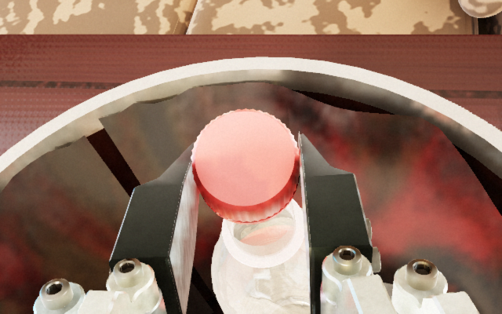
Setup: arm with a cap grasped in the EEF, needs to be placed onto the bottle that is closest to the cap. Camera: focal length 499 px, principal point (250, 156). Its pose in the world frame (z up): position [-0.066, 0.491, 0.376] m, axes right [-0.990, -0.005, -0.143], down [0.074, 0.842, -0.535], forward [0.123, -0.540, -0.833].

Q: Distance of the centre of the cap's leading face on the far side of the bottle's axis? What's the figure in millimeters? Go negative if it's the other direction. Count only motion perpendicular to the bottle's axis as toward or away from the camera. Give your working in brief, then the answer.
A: Lower end at (248, 175), bottle at (263, 226)
Gap along the axis ≈ 44.8 mm
Pushed straight on, it lands at (265, 234)
Its miss has a component of 9.2 px towards the camera
Scale that way ≈ 2.39 px/mm
Offset = 9.2 / 2.39 = 3.8 mm
=> -3.8

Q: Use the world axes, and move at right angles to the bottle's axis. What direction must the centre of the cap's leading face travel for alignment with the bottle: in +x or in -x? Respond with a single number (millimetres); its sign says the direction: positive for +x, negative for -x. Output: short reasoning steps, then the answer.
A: Move right ≈ -0.1 mm, along [-0.97, -0.25, 0.00]
Move away from the camera ≈ 3.8 mm, along [0.25, -0.97, 0.00]
x: -0.1 × -0.97 + 3.8 × 0.25 = 1.0 mm
=> 1.0

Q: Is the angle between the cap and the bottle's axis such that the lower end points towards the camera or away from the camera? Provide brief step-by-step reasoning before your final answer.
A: Lower end at (248, 175)
10 mm back along its center line: (246, 165)
If it were straight, that would be at (243, 157)
The difference has a component of 7.4 px towards the camera
At about 2.91 px/mm, that's 7.4 / 2.91 = 2.5 mm
Its rear end leans asin(2.5 / 10) = 14° that way, so its lower end points away from the camera
=> away

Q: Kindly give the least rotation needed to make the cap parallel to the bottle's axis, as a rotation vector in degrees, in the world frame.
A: [14, 5, 0]

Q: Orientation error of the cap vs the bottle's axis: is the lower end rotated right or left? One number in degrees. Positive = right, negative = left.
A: -1

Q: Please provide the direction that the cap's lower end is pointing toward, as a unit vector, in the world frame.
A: [0.08, -0.24, -0.97]

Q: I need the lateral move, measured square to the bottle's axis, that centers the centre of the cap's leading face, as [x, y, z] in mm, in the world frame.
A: [1.1, -3.7, 0.0]

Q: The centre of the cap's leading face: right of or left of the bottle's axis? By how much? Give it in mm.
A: right, 0.1 mm

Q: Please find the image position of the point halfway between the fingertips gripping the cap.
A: (247, 144)

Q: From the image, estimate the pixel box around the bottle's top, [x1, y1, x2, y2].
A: [221, 188, 305, 266]

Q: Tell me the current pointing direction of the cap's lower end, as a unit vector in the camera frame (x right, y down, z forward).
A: [0.06, 0.32, 0.95]

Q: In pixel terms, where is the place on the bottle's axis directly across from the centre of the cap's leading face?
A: (245, 165)
